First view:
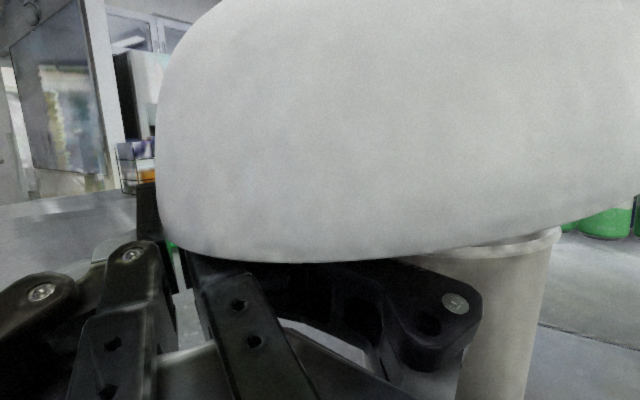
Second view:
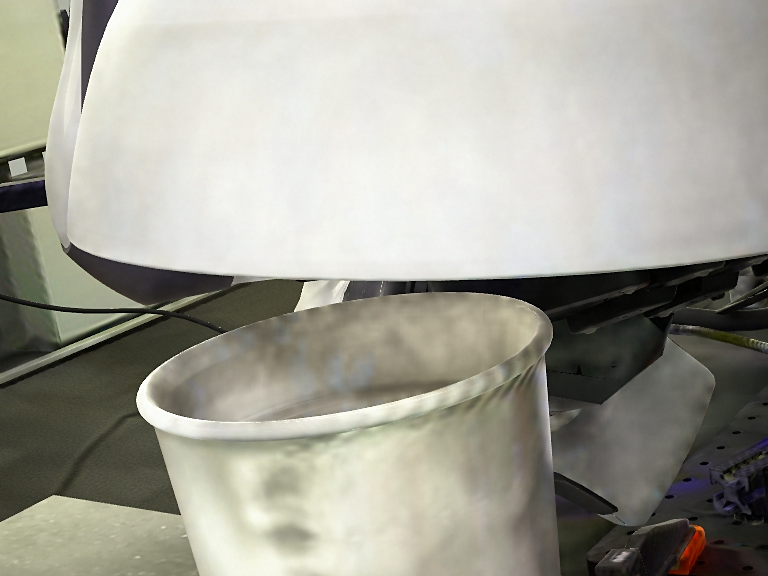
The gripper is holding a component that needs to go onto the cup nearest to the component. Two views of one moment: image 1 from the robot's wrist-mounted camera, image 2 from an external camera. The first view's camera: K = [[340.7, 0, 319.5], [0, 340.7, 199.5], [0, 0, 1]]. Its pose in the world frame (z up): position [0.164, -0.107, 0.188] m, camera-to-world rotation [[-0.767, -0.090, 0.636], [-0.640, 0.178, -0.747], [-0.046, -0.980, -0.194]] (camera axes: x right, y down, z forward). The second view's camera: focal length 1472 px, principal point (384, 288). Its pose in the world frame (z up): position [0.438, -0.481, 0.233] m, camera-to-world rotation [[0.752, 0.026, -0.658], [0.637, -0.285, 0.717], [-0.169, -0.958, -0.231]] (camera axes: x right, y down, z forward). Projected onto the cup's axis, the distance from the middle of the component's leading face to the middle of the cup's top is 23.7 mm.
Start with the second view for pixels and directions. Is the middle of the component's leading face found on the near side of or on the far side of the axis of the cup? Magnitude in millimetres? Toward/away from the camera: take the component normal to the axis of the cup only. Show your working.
The second view: lower end at (465, 212), cup at (342, 350)
The first view: lower end at (377, 170), cup at (441, 216)
Let g be the gap along the axis, d the offset away from the second view's camera, and s the offset to the right in the second view
s ≈ 31.5 mm
In the second view it looks 24.8 mm out along the axis: 0.96 g + 0.27 d - 0.01 s = 24.8
In the first view it looks 18.2 mm out along the axis: 0.97 g - 0.22 d - 0.09 s = 18.2
Solving: g = 23.7 mm, d = 8.8 mm
Answer: far side, 8.8 mm

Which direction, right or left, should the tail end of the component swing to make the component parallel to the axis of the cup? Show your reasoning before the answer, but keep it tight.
Lower end at (465, 212)
30 mm back along its center line: (461, 75)
If it were straight, that would be at (443, 77)
The difference has a component of 18.5 px right
At about 4.64 px/mm, that's 18.5 / 4.64 = 4.0 mm
Its tail end leans asin(4.0 / 30) = 8° that way, so its lower end points left
Answer: left

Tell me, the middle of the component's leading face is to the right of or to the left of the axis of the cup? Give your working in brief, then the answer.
Lower end at (465, 212), cup at (342, 350)
Gap along the axis ≈ 23.7 mm
Pushed straight on, it lands at (481, 315)
Its miss has a component of 142.5 px right
Scale that way ≈ 4.53 px/mm
Offset = 142.5 / 4.53 = 31.5 mm
Answer: right

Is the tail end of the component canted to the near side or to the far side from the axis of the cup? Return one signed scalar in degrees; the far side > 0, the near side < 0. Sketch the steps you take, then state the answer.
Lower end at (465, 212)
30 mm back along its center line: (461, 75)
If it were straight, that would be at (443, 77)
The difference has a component of 0.9 px to the far side
At about 0.53 px/mm, that's 0.9 / 0.53 = 1.7 mm
Its tail end leans asin(1.7 / 30) = 3° that way, so its lower end points to the near side
Answer: 3
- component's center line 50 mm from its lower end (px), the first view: (360, 44)
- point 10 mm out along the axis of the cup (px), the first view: (442, 195)
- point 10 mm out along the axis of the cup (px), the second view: (334, 306)
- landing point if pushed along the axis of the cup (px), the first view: (378, 224)
